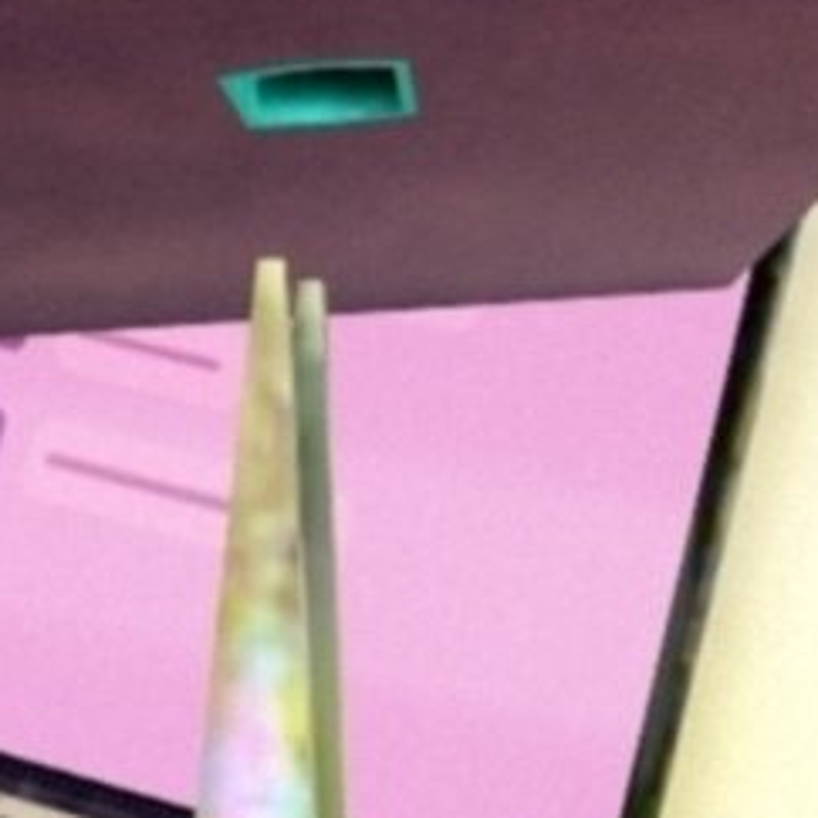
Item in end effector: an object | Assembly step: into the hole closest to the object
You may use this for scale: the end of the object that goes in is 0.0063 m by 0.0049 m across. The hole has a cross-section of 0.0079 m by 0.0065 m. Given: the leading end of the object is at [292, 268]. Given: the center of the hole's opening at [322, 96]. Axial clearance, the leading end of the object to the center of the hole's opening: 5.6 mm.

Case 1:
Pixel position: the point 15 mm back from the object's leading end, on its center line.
[280, 579]
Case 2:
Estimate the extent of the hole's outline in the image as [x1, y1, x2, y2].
[233, 66, 403, 123]
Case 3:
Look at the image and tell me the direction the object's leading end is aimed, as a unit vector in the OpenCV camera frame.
[0.04, -1.00, 0.07]
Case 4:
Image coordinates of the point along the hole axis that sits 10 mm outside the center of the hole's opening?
[334, 331]
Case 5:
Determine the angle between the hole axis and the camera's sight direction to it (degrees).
74
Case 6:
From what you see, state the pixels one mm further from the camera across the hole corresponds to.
6.6
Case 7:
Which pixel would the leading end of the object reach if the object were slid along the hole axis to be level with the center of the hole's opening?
[286, 155]
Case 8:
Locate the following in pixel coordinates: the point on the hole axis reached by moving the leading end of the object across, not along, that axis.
[329, 226]
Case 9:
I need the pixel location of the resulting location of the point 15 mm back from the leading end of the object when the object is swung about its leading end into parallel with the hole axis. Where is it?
[308, 578]
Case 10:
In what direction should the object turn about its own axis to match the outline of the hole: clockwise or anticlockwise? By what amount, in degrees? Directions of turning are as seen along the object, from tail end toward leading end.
13° clockwise
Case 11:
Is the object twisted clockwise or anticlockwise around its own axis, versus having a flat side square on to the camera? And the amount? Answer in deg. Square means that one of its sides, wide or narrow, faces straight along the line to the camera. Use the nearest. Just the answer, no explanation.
21° anticlockwise
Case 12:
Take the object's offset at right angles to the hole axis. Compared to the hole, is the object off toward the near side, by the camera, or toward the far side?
Toward the far side, 10.0 mm.
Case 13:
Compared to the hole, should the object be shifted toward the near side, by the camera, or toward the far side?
Toward the near side, 10.0 mm.
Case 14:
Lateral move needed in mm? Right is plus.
1.7 mm
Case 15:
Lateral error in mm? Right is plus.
-1.7 mm
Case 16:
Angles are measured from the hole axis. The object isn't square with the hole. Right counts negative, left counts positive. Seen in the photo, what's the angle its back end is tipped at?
5°
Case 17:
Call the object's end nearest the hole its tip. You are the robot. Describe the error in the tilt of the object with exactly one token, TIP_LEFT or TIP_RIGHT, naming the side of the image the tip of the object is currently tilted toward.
TIP_RIGHT
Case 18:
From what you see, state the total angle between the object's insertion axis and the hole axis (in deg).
5
